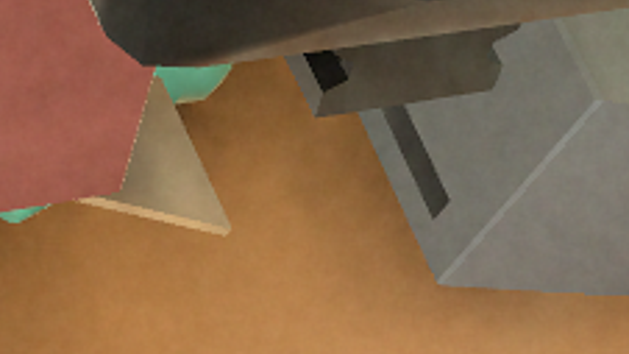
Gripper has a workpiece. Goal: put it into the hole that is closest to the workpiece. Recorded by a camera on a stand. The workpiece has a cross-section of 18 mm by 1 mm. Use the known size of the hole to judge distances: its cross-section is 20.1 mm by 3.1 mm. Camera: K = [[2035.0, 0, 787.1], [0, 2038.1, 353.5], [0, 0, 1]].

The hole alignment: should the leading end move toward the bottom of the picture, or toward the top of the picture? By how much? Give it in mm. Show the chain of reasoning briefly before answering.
Leading end at (192, 155), hole at (404, 132)
Gap along the axis ≈ 22.7 mm
Pushed straight in, it lands at (388, 177)
Its miss has a component of 46.3 px toward the bottom of the picture
Scale that way ≈ 9.99 px/mm
Offset = 46.3 / 9.99 = 4.6 mm
Answer: 4.6 mm up

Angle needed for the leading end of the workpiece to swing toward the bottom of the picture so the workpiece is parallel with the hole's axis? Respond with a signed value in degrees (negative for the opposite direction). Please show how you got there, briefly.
Leading end at (192, 155)
10 mm back along its center line: (110, 132)
If it were straight, that would be at (94, 144)
The difference has a component of 13.9 px toward the top of the picture
At about 11.35 px/mm, that's 13.9 / 11.35 = 1.2 mm
Its tail end leans asin(1.2 / 10) = 7° that way, so its leading end points toward the bottom of the picture
Answer: -7

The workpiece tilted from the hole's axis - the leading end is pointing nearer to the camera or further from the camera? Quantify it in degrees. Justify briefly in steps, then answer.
Leading end at (192, 155)
10 mm back along its center line: (110, 132)
If it were straight, that would be at (94, 144)
The difference has a component of 12.3 px nearer to the camera
At about 6.07 px/mm, that's 12.3 / 6.07 = 2.0 mm
Its tail end leans asin(2.0 / 10) = 12° that way, so its leading end points further from the camera
Answer: 12 degrees further

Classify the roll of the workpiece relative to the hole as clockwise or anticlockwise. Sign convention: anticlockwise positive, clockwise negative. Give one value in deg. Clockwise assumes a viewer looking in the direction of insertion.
0

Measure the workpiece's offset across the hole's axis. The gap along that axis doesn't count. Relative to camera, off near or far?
Far

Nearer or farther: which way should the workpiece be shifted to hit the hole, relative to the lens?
Nearer
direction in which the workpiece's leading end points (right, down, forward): [0.47, 0.11, 0.88]
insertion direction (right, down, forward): [0.65, 0.02, 0.76]
